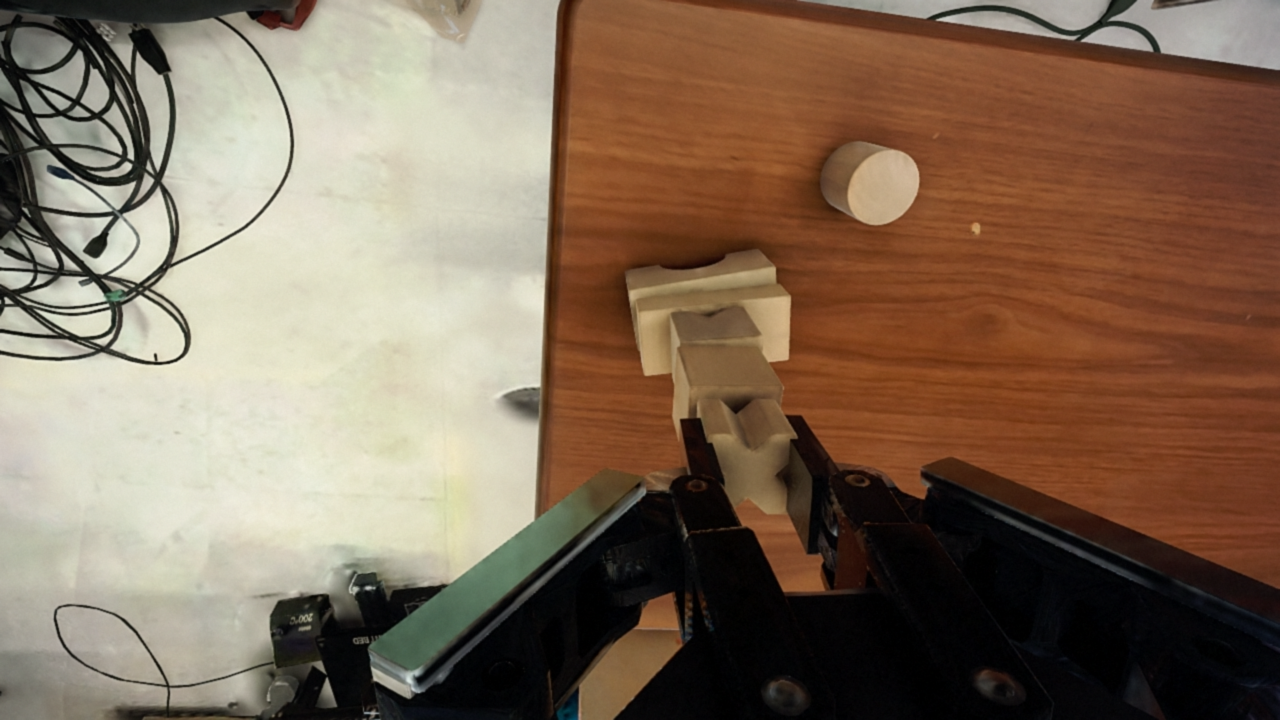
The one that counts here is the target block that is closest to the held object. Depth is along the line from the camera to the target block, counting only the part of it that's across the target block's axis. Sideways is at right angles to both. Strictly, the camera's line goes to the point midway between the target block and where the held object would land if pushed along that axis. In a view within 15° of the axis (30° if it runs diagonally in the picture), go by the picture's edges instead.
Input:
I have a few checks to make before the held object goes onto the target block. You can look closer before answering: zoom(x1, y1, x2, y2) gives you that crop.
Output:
zoom(640, 340, 810, 510)
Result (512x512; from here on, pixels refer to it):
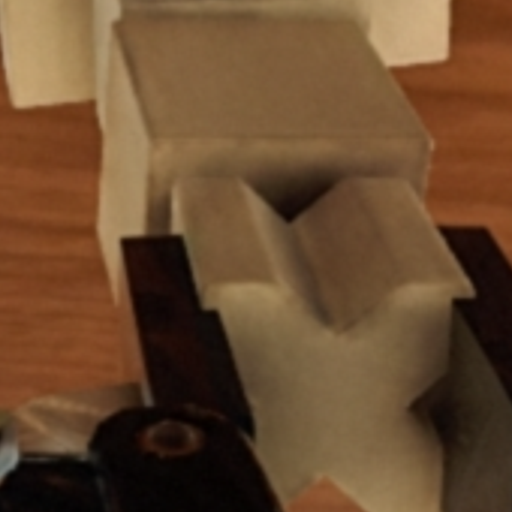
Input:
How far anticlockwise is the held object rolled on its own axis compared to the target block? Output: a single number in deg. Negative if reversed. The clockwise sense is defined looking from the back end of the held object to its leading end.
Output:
1
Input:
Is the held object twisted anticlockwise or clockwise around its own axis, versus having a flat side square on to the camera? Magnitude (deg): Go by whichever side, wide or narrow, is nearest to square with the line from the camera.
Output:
23° clockwise
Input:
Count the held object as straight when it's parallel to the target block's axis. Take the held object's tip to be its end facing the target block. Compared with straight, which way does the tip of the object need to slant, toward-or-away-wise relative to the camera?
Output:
Toward the camera
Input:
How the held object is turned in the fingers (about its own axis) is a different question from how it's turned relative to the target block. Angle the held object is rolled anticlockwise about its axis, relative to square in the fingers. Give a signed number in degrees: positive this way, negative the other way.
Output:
-2
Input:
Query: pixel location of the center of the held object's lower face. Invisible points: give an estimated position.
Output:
(284, 285)
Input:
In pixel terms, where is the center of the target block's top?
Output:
(280, 262)
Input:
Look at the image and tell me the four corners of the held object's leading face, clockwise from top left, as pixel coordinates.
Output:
(172, 175), (409, 176), (391, 391), (163, 391)
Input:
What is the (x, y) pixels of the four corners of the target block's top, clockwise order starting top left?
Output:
(149, 140), (437, 138), (400, 375), (130, 380)
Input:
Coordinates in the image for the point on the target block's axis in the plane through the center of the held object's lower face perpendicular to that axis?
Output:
(289, 284)
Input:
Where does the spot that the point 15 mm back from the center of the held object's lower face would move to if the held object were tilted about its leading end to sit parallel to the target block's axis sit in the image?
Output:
(320, 373)
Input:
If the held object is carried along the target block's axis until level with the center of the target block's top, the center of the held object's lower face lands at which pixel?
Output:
(275, 263)
